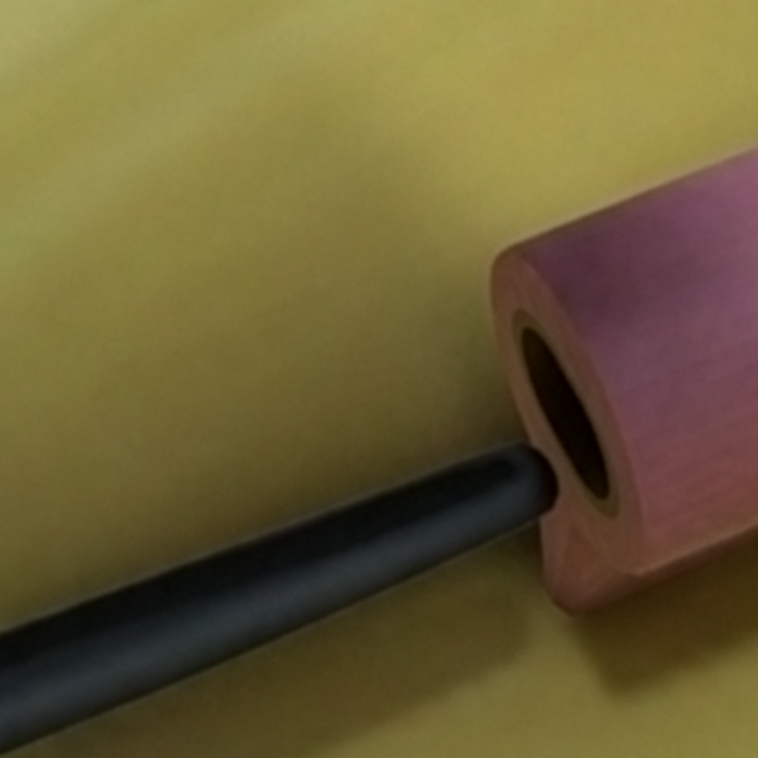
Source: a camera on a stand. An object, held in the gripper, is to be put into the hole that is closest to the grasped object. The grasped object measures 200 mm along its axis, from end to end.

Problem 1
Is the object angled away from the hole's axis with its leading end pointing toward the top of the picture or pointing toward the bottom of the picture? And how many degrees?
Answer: Down, 1°
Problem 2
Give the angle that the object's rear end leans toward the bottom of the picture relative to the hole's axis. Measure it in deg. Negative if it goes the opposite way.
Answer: -1
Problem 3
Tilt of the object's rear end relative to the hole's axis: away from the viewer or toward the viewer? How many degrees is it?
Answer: 0°
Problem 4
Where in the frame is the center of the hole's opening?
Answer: [564, 413]
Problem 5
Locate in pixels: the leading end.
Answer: [553, 469]
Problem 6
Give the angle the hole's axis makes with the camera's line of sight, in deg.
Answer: 76°
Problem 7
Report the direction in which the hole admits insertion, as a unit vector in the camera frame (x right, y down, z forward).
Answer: [0.91, -0.38, 0.15]
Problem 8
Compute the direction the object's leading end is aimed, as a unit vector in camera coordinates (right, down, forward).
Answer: [0.92, -0.36, 0.16]
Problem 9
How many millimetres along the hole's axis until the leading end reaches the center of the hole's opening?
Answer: 1.7 mm
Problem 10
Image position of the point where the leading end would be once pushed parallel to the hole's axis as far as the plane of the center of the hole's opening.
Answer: [583, 456]
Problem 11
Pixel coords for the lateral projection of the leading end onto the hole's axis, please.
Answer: [534, 425]
